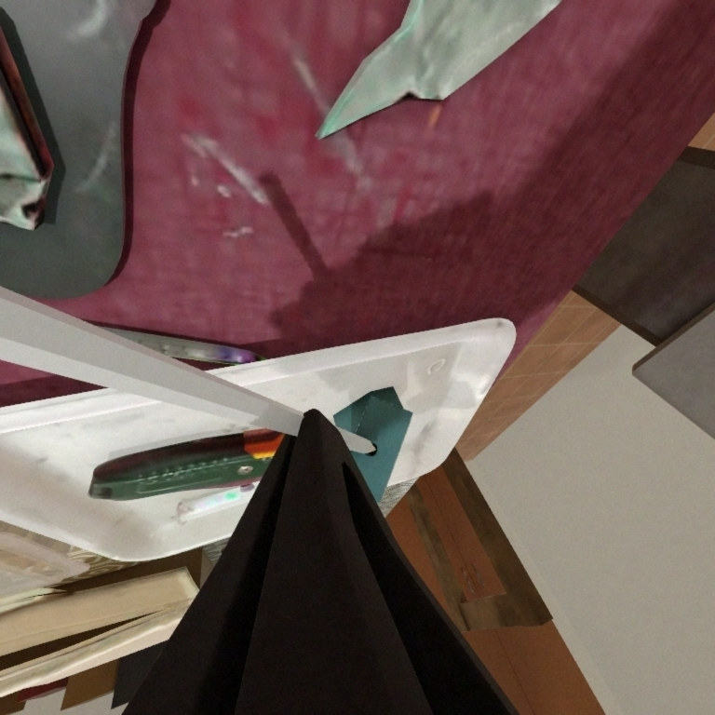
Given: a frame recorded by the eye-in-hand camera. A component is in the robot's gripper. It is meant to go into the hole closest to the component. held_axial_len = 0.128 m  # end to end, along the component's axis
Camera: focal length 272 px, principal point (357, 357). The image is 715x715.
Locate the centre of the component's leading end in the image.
(374, 449)

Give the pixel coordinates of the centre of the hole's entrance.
(370, 449)

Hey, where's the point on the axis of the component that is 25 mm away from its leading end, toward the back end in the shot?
(356, 443)

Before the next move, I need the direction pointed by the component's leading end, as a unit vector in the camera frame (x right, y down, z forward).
[0.33, 0.38, 0.86]

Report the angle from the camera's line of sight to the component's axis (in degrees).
17°

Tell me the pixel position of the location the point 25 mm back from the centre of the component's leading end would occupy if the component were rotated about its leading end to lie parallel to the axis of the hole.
(368, 447)

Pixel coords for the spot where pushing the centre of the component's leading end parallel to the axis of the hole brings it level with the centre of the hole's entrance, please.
(375, 449)

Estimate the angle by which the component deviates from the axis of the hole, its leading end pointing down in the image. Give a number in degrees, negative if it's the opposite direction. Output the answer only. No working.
4

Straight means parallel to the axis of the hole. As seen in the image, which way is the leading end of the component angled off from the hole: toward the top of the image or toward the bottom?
bottom

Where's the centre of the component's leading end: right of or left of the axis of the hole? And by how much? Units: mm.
Right, 2 mm

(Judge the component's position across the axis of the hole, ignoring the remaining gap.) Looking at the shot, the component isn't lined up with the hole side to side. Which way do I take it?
Left

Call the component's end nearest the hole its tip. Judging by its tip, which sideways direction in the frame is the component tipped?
Right

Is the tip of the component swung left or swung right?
It's swung right.

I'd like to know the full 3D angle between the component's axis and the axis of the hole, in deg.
12°

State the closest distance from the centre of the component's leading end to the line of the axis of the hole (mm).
2 mm
